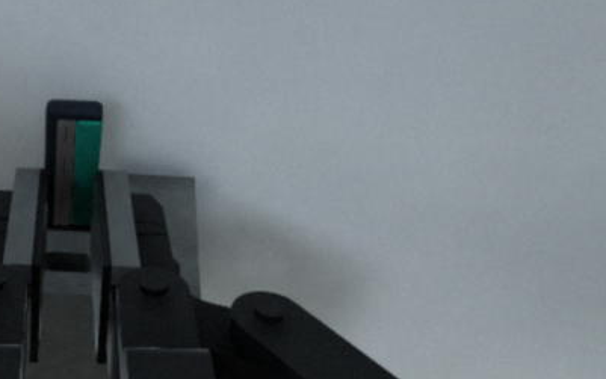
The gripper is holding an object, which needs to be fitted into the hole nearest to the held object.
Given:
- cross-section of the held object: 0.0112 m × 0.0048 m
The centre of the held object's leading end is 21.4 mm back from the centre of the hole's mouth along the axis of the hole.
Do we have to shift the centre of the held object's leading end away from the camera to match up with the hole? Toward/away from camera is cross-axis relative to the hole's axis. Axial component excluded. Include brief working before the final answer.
Leading end at (68,223), hole at (66,262)
Gap along the axis ≈ 21.4 mm
Pushed straight in, it lands at (66,276)
Its miss has a component of 14.2 px towards the camera
Scale that way ≈ 3.44 px/mm
Offset = 14.2 / 3.44 = 4.1 mm
=> Yes
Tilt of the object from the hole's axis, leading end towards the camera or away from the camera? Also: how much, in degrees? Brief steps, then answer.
If it were straight, the object would be seen about 37° from end-on
It's seen about 36° from end-on
Its tail end leans 37 - 36 = 1° towards the camera, so its leading end points away from the camera
=> 1 degree away
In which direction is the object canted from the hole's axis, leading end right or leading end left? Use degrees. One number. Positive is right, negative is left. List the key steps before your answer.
Leading end at (68,223)
30 mm back along its center line: (73,135)
If it were straight, that would be at (70,133)
The difference has a component of 2.7 px right
At about 4.99 px/mm, that's 2.7 / 4.99 = 0.5 mm
Its tail end leans asin(0.5 / 30) = 1° that way, so its leading end points left
=> -1
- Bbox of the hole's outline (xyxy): [41, 251, 91, 272]
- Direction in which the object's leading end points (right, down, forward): [-0.04, 0.67, 0.74]
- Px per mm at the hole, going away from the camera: 3.4
